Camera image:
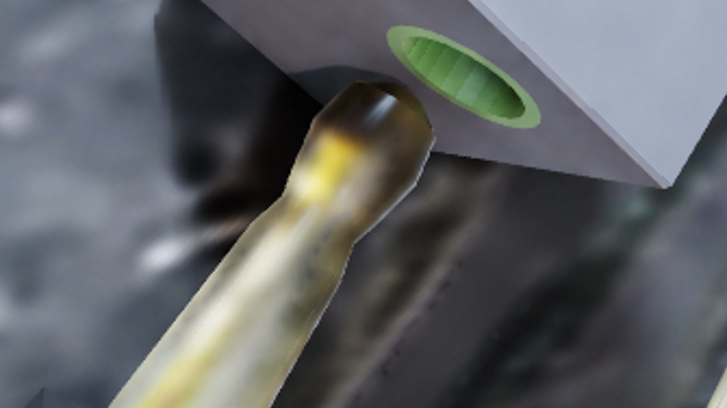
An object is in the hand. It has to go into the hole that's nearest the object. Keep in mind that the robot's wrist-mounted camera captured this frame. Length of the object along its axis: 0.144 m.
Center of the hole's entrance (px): (462, 78)
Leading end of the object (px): (404, 95)
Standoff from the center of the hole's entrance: 1 mm
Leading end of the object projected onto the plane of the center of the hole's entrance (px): (410, 85)
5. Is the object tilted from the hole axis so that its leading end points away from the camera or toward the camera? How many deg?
Toward, 1°
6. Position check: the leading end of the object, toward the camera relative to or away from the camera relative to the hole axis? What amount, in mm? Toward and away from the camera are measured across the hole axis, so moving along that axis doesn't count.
Away, 10 mm
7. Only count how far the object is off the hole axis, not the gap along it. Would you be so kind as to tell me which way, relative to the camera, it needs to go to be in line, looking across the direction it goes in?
Toward the camera
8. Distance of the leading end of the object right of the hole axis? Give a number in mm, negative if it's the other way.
-4
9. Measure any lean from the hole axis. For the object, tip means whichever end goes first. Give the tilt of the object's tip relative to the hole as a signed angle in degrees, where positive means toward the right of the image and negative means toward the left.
+3°
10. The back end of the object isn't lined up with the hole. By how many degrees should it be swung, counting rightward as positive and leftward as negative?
+3°
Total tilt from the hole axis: 3°
